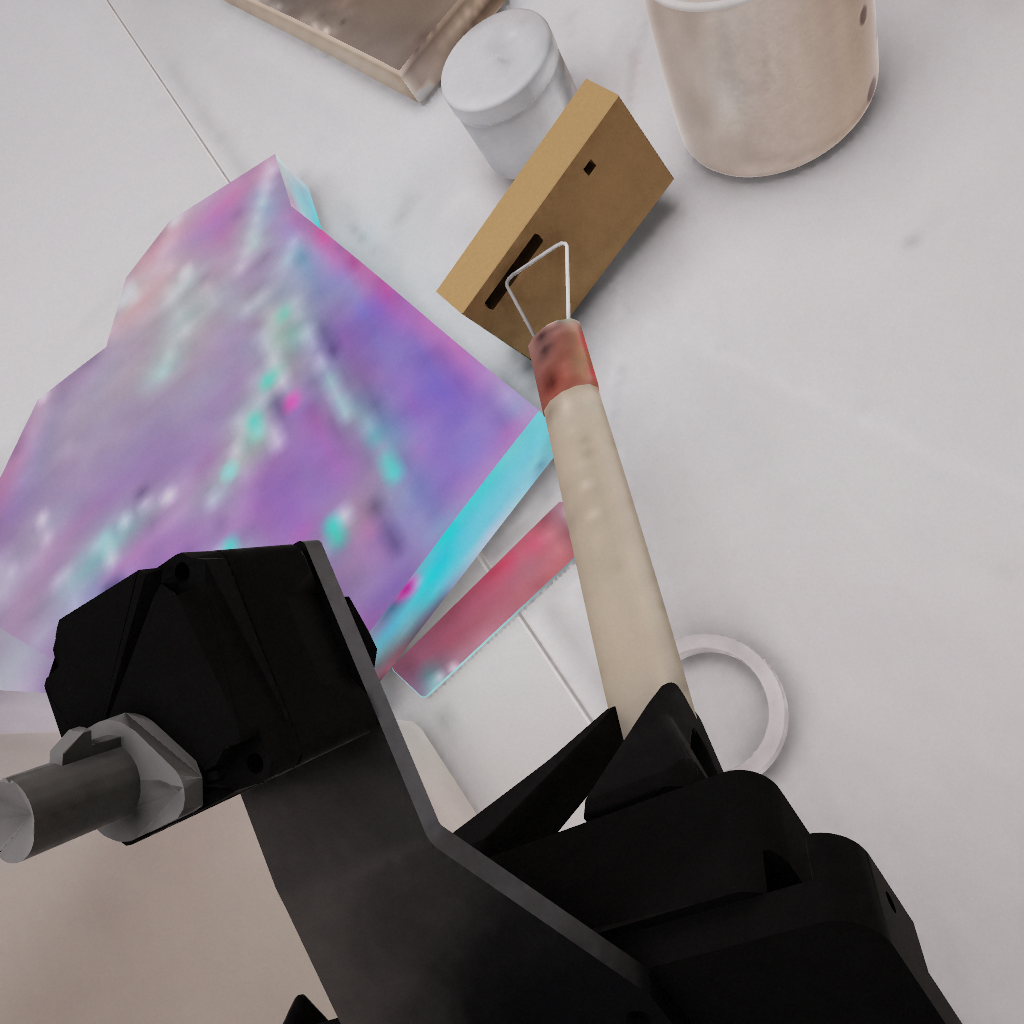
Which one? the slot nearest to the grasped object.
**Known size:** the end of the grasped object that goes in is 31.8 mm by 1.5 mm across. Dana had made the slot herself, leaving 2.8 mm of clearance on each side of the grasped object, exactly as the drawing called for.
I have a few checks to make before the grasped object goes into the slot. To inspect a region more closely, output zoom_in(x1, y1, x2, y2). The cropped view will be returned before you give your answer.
zoom_in(400, 120, 790, 510)
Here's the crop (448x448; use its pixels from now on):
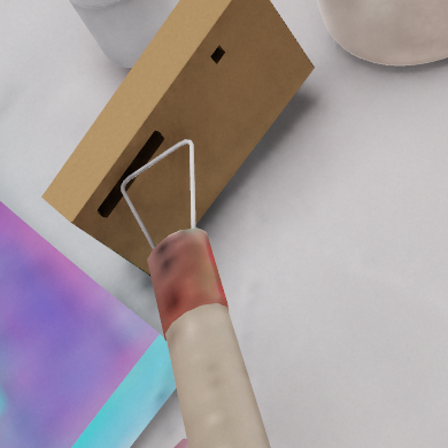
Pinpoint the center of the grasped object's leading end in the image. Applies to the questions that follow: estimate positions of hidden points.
[154, 159]
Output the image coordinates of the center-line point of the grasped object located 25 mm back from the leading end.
[164, 200]
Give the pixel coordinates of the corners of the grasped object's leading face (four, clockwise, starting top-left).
[122, 178], [185, 137], [187, 139], [125, 181]
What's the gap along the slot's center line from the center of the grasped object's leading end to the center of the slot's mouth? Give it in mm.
6.2 mm
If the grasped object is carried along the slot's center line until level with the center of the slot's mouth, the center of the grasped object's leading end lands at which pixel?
[144, 152]
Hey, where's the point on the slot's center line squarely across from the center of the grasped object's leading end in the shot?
[140, 182]
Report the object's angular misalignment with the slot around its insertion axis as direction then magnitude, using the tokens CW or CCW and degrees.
CW 7
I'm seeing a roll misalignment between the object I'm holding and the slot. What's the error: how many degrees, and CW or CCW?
7° CW
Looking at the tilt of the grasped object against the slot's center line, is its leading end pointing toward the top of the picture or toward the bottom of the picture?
up
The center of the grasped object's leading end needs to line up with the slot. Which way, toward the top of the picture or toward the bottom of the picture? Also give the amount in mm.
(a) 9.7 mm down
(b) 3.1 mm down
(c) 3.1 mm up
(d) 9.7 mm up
a
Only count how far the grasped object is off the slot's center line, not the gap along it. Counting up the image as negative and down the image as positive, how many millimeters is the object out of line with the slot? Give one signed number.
-9.7 mm
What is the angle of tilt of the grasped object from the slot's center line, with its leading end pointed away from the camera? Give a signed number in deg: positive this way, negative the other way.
20
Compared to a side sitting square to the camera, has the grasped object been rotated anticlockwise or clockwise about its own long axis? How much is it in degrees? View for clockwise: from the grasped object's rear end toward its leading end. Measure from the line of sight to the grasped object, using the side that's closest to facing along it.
20 degrees anticlockwise
